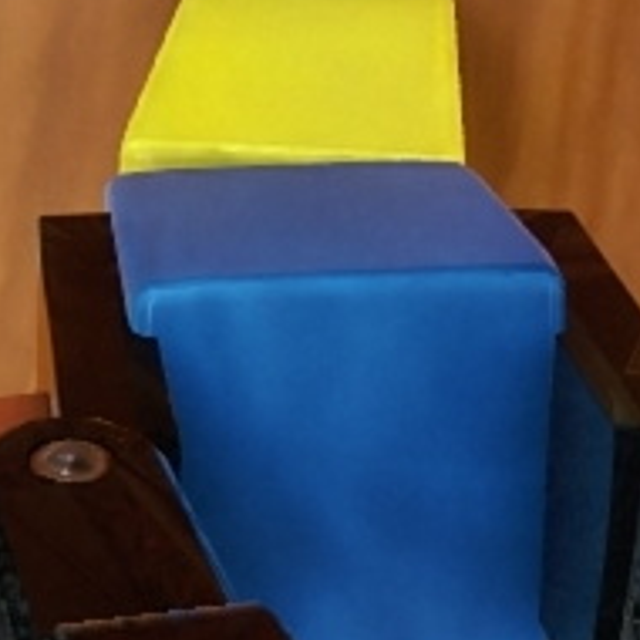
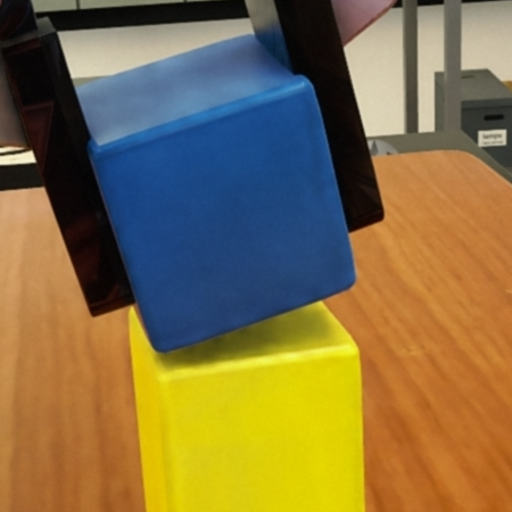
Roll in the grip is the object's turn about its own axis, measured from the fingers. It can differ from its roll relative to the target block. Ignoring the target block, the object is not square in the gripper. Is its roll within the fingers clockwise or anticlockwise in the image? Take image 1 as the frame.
Anticlockwise
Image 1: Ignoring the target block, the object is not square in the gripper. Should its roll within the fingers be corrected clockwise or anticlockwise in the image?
Clockwise
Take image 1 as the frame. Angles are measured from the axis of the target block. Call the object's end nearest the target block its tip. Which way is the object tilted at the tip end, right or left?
Left
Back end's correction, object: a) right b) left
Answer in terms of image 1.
b
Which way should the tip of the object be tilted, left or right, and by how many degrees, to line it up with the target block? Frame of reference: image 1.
Right, 11 degrees
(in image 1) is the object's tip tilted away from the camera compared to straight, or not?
yes
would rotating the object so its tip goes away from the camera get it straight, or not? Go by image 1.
no
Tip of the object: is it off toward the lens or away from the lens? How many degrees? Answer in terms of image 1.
Away from the lens, 5°
